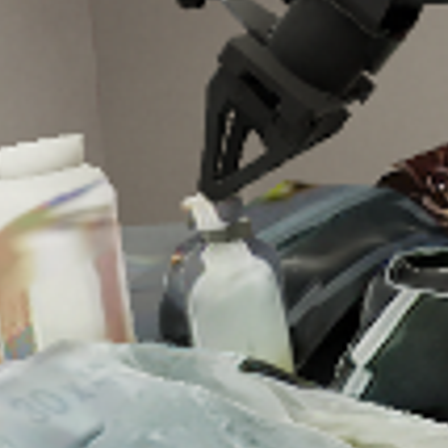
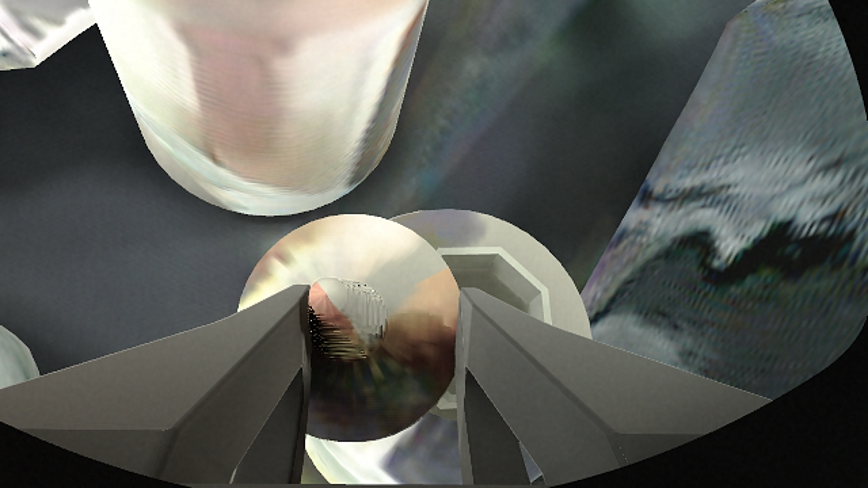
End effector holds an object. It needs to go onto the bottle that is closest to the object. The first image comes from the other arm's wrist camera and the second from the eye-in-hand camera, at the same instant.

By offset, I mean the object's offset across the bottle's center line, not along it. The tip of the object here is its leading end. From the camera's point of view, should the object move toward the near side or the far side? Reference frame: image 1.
Toward the far side.

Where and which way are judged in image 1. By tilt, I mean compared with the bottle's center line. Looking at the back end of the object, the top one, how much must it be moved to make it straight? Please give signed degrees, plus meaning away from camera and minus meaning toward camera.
+10.5°

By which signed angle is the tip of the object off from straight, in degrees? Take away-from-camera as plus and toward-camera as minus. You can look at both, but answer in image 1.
+10.5°

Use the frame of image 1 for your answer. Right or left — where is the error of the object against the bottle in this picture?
Left
